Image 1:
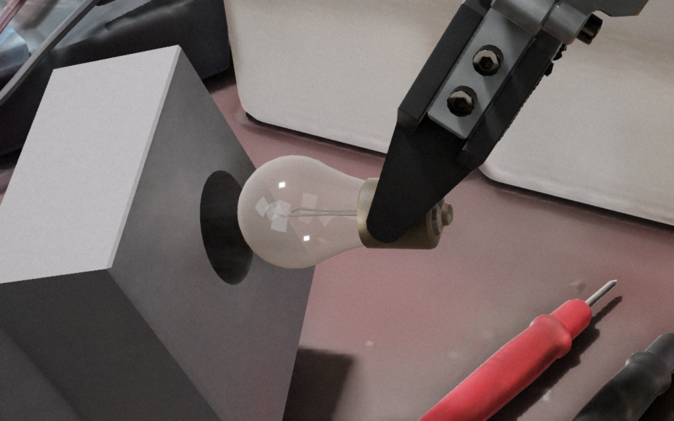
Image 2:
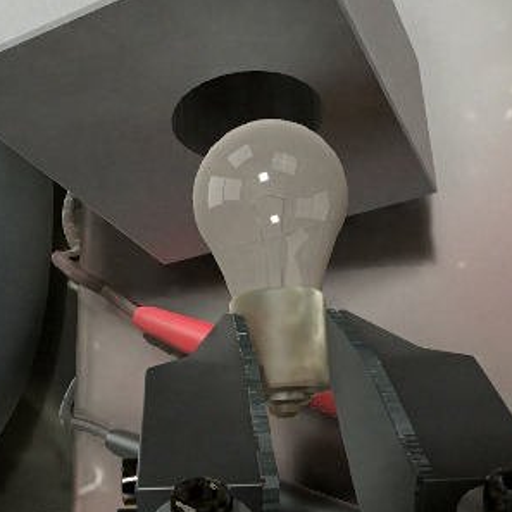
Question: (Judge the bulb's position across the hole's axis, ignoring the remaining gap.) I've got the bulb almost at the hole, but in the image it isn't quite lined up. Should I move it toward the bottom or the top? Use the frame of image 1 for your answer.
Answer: bottom

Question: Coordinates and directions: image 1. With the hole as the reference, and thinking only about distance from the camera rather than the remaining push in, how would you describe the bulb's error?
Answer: Further from the camera than the target

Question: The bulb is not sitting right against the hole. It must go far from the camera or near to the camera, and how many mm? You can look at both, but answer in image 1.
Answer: Near to the camera, by 1.6 mm.

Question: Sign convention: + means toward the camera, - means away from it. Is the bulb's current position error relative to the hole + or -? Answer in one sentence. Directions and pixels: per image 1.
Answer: The error is -.

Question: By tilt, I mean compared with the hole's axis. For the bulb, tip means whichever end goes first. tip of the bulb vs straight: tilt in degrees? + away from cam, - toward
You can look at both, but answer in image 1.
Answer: -4°

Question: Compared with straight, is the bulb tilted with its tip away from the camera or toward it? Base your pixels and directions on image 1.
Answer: It's tilted with its tip toward the camera.

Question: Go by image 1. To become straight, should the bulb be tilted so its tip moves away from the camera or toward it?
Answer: It should be tilted so its tip moves away from the camera.

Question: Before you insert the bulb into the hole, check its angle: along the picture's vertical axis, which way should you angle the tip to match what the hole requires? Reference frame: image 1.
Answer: Down

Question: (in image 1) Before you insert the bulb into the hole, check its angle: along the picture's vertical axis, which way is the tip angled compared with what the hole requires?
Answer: Up

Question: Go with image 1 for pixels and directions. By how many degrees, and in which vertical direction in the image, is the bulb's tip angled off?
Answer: 9° up
